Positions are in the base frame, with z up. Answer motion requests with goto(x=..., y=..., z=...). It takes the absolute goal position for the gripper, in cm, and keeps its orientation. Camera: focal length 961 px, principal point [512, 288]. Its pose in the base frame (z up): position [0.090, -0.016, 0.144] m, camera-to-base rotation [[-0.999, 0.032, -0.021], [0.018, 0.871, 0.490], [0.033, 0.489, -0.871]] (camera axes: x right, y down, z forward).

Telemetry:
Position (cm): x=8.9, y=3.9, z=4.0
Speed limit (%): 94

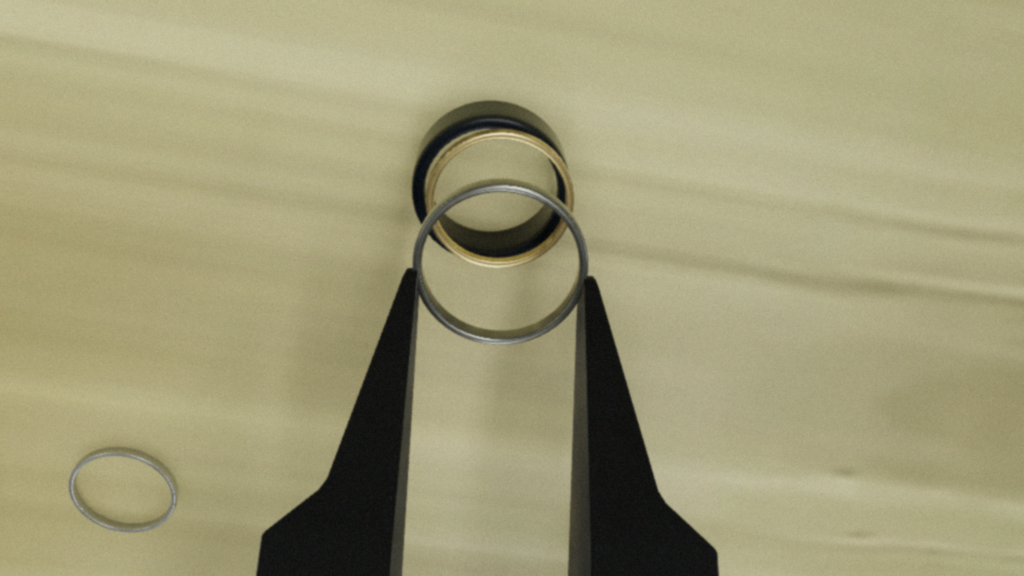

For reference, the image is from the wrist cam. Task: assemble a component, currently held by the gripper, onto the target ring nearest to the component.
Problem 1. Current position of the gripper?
x=8.9, y=3.9, z=4.0

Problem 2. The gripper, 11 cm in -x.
goto(x=-2.1, y=3.9, z=4.0)

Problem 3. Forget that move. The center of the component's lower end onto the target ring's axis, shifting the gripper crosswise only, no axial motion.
goto(x=8.9, y=4.2, z=4.0)
